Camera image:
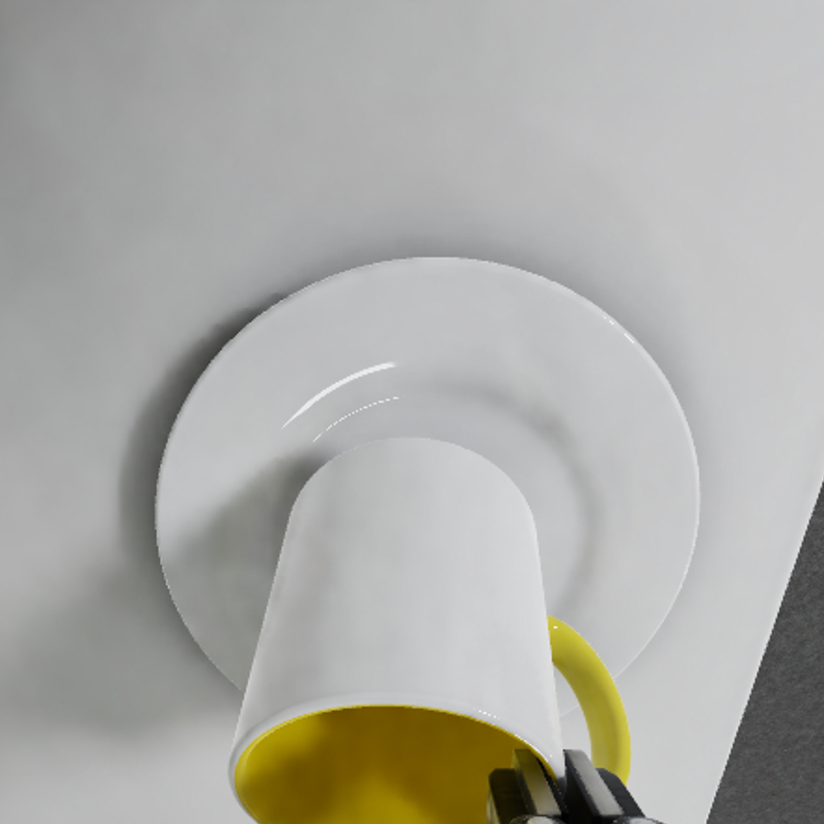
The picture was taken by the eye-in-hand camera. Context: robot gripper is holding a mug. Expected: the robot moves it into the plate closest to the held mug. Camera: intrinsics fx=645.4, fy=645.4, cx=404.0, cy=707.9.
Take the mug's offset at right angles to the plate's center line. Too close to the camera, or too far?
Too close.
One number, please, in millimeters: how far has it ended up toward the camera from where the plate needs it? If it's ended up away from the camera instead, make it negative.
+15 mm
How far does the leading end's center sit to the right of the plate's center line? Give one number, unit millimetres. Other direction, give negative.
-5
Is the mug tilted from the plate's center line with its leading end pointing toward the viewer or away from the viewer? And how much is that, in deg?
9° toward
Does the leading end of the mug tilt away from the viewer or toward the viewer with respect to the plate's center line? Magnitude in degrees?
9° toward
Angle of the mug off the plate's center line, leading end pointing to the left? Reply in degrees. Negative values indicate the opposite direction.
-4
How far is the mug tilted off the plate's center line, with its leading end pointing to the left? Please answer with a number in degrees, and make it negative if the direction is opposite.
-4
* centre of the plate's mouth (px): (427, 575)
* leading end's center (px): (411, 549)
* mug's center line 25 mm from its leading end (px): (408, 600)
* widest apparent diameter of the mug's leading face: 245 px
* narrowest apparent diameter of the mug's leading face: 198 px
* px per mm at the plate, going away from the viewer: 2.4
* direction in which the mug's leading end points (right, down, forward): [0.05, -0.79, 0.61]
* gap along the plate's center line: 7 mm
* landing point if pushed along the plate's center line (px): (411, 538)
